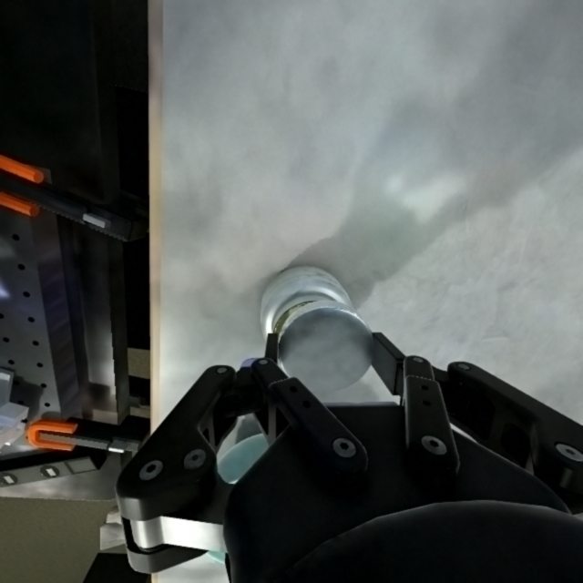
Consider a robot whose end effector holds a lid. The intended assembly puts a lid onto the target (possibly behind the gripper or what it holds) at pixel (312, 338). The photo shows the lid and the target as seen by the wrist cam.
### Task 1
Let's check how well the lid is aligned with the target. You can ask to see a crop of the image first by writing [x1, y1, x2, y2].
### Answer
[220, 260, 420, 460]
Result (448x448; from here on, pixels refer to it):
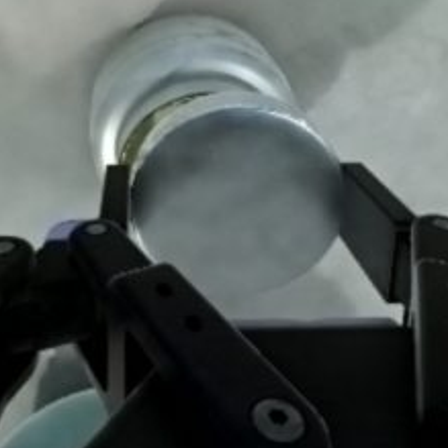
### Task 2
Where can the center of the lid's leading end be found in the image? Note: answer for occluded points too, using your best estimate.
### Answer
(232, 186)
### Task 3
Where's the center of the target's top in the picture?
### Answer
(206, 175)
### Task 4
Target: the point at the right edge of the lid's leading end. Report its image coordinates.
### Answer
(332, 157)
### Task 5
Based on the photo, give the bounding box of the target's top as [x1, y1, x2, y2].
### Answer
[116, 92, 294, 249]
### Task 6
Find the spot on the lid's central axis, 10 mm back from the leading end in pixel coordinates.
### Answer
(237, 203)
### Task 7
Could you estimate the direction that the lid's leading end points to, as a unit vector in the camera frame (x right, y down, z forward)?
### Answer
[-0.02, -0.30, 0.95]
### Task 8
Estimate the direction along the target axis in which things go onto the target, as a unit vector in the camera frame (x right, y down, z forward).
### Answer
[-0.06, -0.34, 0.94]
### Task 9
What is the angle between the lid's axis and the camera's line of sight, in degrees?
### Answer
30°
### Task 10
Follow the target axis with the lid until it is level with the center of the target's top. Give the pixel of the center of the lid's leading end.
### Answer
(227, 170)
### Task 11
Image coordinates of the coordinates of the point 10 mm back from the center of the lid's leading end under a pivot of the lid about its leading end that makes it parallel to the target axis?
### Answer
(239, 204)
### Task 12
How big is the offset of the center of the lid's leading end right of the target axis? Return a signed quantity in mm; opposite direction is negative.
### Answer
+6.9
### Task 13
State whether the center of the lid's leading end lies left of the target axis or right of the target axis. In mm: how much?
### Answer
Right, 6.9 mm
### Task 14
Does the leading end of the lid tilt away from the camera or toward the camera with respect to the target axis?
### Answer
Away
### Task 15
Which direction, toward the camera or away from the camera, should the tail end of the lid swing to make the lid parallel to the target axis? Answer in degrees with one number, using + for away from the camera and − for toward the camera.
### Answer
+3
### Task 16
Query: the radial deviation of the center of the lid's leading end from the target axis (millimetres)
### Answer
7.0 mm
